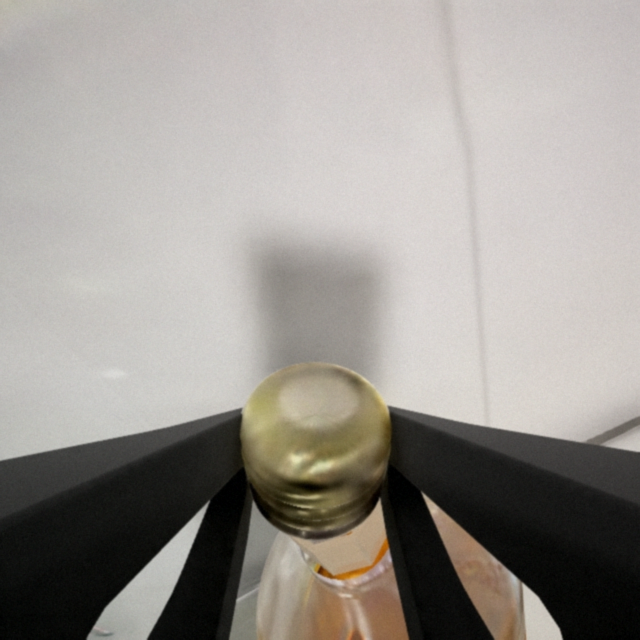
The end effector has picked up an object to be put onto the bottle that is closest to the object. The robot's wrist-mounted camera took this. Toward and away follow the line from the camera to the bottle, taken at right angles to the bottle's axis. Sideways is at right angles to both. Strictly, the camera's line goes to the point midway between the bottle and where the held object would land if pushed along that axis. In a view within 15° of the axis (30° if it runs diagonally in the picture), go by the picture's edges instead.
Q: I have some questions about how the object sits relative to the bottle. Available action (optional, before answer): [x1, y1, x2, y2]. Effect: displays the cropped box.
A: [200, 360, 430, 590]
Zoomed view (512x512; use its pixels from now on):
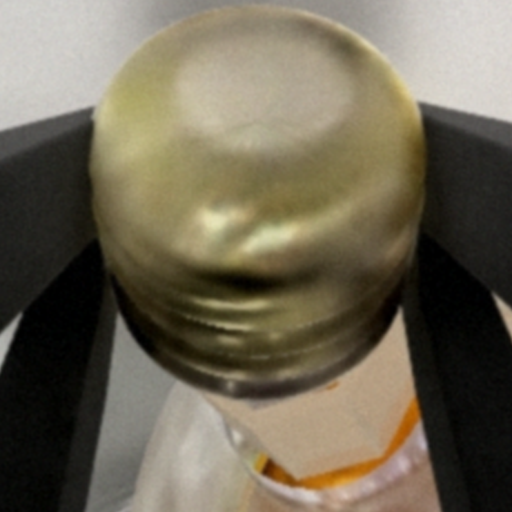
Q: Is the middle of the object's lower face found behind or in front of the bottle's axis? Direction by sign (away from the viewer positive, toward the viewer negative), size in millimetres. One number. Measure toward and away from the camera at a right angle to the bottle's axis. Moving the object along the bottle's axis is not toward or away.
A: 2
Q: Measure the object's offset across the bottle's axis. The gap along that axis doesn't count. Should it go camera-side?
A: Yes.
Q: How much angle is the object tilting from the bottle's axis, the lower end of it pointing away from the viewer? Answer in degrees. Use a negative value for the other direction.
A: 11.7
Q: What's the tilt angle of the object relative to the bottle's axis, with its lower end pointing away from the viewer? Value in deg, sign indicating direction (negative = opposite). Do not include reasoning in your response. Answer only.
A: 11.7
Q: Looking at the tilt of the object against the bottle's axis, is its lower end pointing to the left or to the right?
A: Left
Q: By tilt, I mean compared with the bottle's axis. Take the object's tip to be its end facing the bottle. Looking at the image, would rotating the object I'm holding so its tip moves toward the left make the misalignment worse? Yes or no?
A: Yes
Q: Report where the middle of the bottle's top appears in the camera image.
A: (280, 297)
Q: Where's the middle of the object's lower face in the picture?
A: (258, 237)
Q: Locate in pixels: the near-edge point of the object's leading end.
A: (341, 379)
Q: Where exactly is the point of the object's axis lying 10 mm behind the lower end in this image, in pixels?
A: (261, 181)
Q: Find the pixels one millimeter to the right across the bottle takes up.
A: 10.4
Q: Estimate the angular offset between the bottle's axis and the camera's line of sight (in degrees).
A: 30.4
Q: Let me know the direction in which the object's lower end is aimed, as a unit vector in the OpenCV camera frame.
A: [-0.03, 0.76, 0.65]
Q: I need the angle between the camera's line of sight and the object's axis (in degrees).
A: 27.7
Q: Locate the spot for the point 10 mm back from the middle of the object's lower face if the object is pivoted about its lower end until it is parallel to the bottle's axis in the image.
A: (222, 182)
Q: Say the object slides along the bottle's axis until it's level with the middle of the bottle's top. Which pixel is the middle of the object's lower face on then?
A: (282, 274)
